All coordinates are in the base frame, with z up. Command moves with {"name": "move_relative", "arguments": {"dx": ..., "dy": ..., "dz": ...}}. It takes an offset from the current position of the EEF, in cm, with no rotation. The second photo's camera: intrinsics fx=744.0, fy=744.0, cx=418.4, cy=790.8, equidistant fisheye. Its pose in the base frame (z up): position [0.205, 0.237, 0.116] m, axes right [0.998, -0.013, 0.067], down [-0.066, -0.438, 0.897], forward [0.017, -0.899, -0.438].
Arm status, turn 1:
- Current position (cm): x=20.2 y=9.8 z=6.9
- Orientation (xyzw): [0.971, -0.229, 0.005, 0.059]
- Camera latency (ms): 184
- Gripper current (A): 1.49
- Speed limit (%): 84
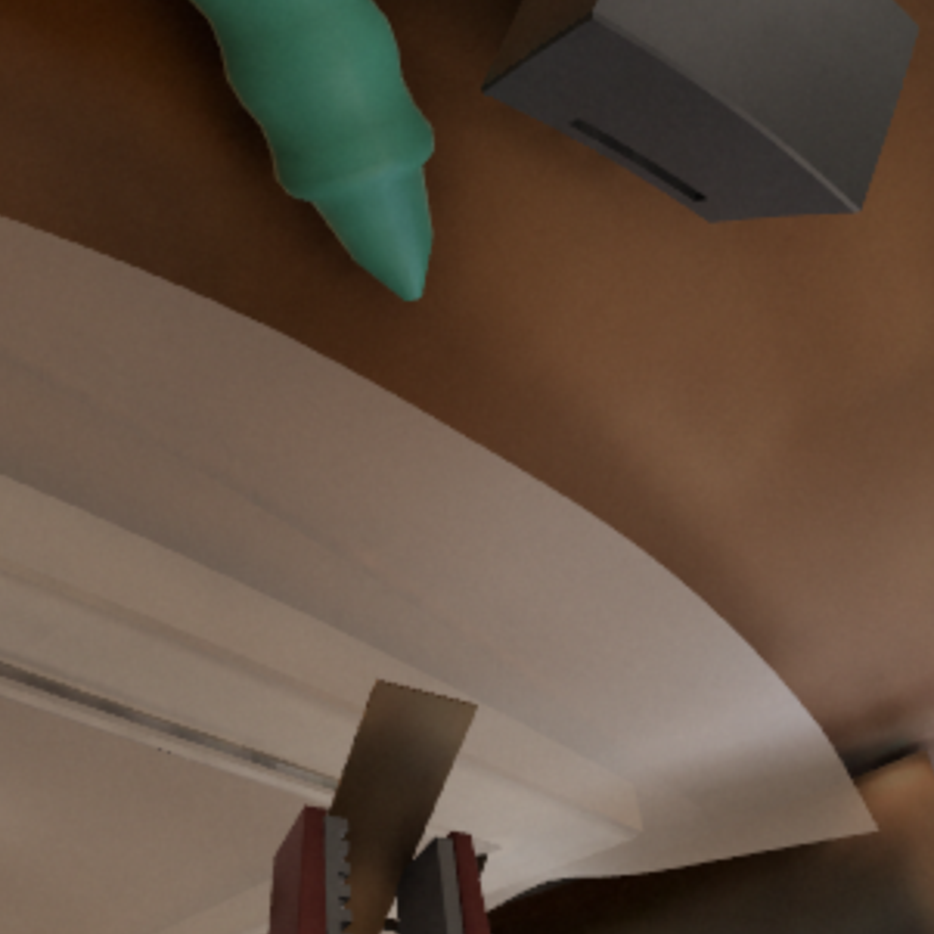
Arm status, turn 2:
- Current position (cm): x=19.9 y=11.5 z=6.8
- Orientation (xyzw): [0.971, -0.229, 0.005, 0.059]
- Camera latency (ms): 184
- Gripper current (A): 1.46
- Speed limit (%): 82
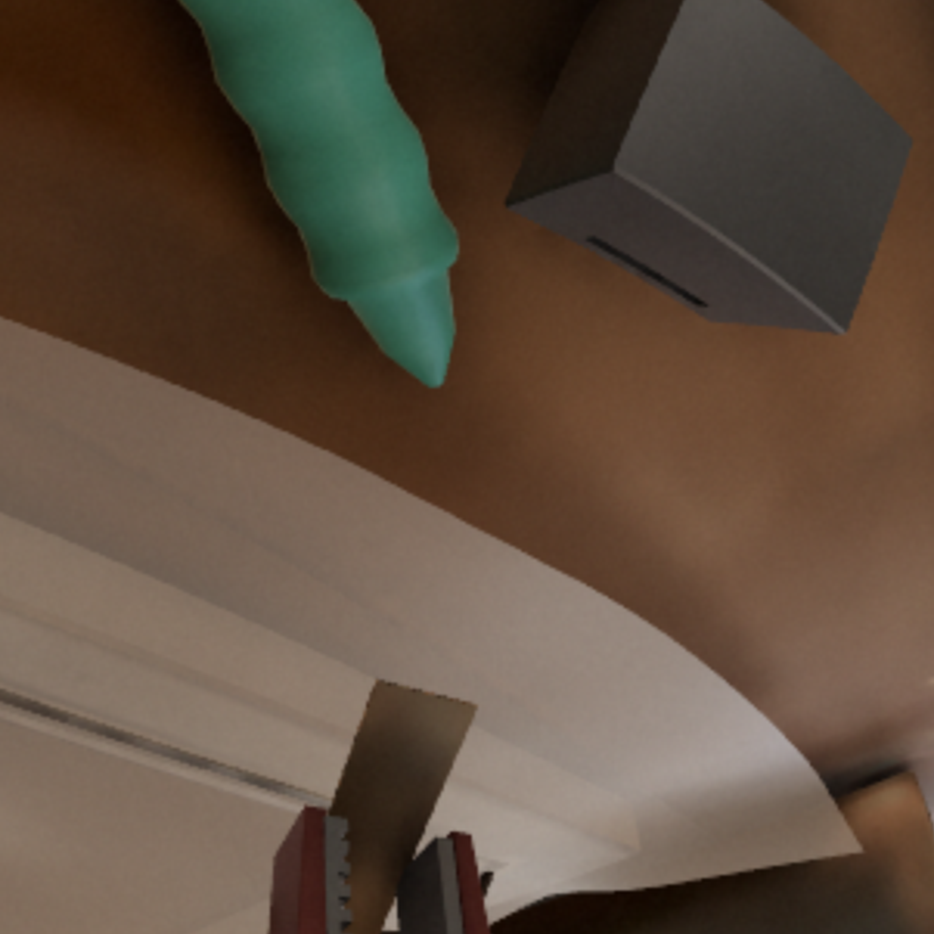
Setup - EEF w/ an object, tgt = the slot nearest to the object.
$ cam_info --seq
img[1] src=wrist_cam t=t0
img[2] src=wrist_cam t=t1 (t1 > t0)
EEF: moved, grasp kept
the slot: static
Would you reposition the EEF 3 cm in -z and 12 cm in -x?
{"name": "move_relative", "arguments": {"dx": -12.0, "dy": 0.0, "dz": -3.0}}

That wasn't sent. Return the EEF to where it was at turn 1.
{"name": "move_relative", "arguments": {"dx": 0.3, "dy": -1.7, "dz": 0.1}}

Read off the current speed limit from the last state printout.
82%
